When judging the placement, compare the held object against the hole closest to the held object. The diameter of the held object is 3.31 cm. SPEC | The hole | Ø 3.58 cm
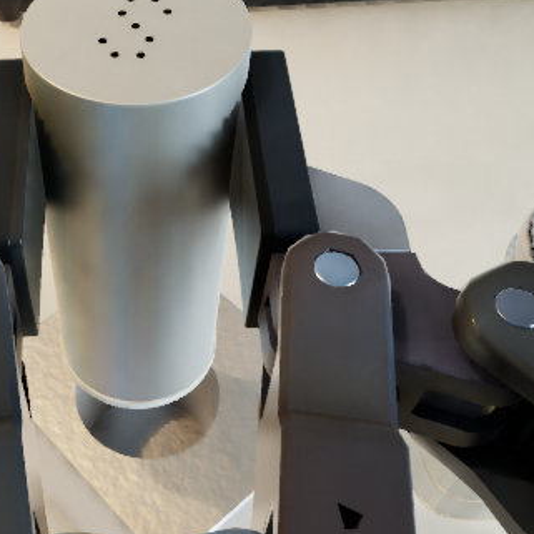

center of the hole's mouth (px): [147, 391]
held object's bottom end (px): [138, 340]
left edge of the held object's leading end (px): [60, 338]
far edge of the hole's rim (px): [148, 331]
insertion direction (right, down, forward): [0.02, 0.61, 0.79]
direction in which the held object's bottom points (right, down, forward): [0.03, 0.60, 0.80]
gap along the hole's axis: 30.8 mm
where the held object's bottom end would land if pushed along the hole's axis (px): [137, 409]
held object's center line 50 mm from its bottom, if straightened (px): [140, 176]

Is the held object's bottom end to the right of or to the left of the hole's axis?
left

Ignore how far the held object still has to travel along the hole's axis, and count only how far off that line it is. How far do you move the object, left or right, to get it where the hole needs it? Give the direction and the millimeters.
2.4 mm right

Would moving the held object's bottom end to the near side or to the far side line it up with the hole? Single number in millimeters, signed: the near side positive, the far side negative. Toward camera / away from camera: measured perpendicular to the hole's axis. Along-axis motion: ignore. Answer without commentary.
-5.0

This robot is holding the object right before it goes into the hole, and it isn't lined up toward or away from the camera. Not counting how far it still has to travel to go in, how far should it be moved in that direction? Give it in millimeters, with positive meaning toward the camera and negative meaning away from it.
-5.0 mm

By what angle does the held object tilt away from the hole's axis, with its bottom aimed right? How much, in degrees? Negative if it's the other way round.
0.5
